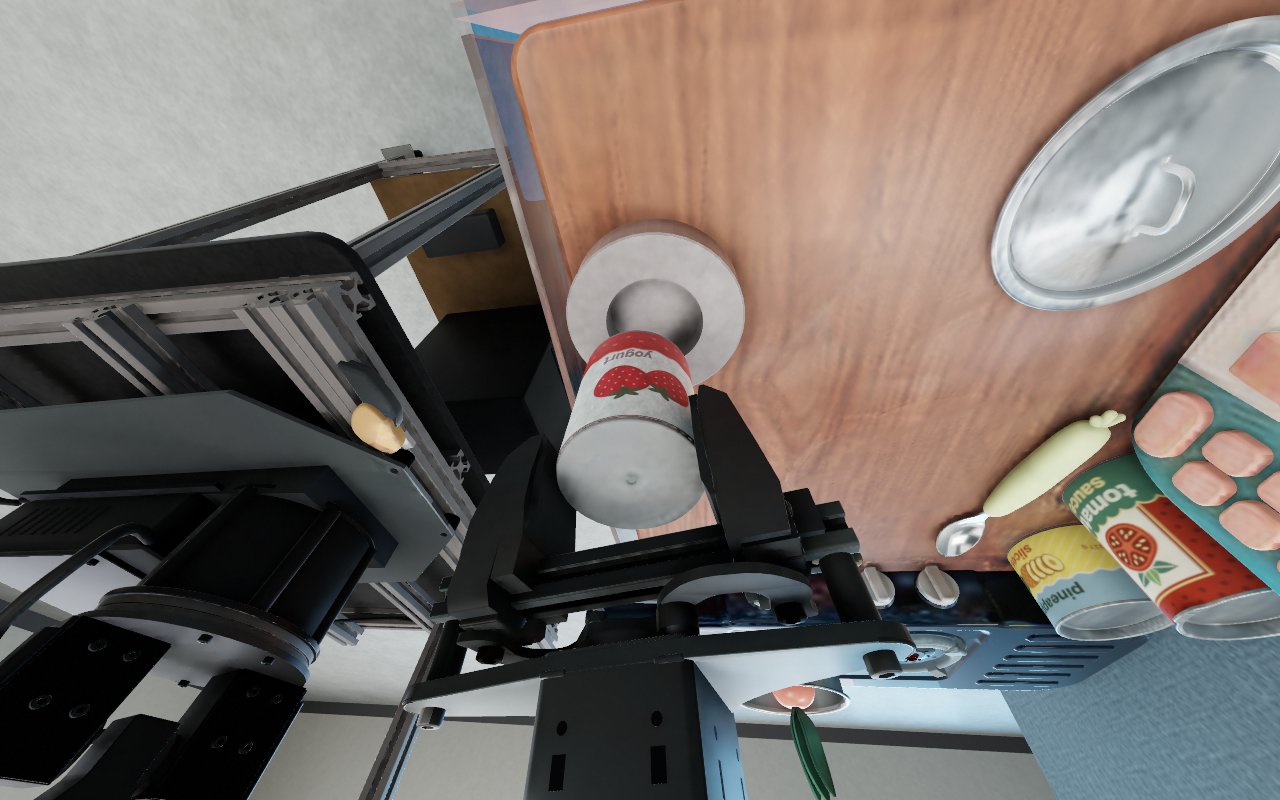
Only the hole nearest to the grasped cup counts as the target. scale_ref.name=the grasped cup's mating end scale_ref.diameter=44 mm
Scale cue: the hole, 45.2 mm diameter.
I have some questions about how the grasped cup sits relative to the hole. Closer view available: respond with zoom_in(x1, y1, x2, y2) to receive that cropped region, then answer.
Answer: zoom_in(490, 170, 920, 600)
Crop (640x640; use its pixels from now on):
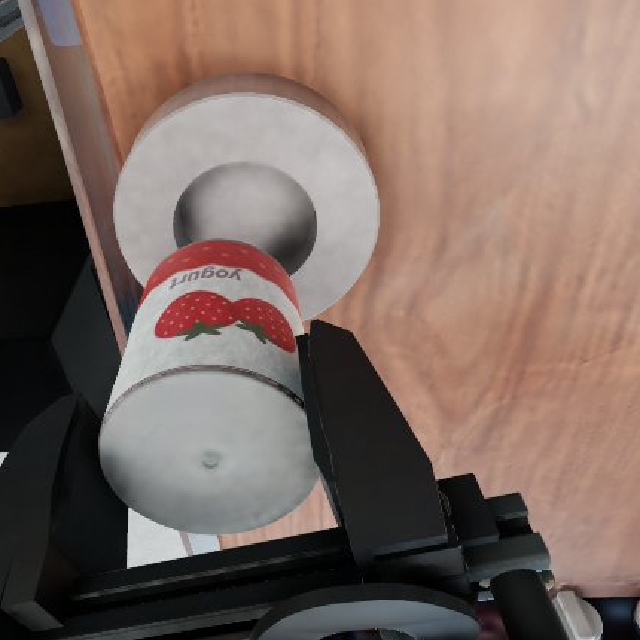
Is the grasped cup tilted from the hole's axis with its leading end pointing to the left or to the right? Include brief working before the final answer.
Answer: Leading end at (220, 309)
50 mm back along its center line: (212, 428)
If it were straight, that would be at (203, 448)
The difference has a component of 7.2 px to the right
At about 4.68 px/mm, that's 7.2 / 4.68 = 1.5 mm
Its rear end leans asin(1.5 / 50) = 2° that way, so its leading end points to the left
So: Left
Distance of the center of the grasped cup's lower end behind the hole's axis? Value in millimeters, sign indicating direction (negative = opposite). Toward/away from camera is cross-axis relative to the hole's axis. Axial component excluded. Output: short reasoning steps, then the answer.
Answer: Leading end at (220, 309), hole at (244, 230)
Gap along the axis ≈ 31.2 mm
Pushed straight in, it lands at (227, 251)
Its miss has a component of 22.5 px away from the viewer
Scale that way ≈ 2.75 px/mm
Offset = 22.5 / 2.75 = 8.2 mm
So: 8.2
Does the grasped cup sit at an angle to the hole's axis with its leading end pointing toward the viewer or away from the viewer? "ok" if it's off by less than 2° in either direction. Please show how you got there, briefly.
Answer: Leading end at (220, 309)
50 mm back along its center line: (212, 428)
If it were straight, that would be at (203, 448)
The difference has a component of 19.3 px toward the viewer
At about 3.06 px/mm, that's 19.3 / 3.06 = 6.3 mm
Its rear end leans asin(6.3 / 50) = 7° that way, so its leading end points away from the viewer
So: Away
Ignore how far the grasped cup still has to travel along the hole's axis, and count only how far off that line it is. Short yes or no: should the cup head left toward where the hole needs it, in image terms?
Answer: No
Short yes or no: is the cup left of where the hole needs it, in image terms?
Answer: Yes
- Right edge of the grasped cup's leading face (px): (296, 316)
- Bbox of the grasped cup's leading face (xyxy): [144, 237, 297, 371]
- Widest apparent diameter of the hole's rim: 144 px
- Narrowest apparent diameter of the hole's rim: 128 px
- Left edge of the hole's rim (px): (172, 223)
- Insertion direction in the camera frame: [0.07, -0.64, 0.76]
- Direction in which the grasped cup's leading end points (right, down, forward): [0.03, -0.55, 0.84]
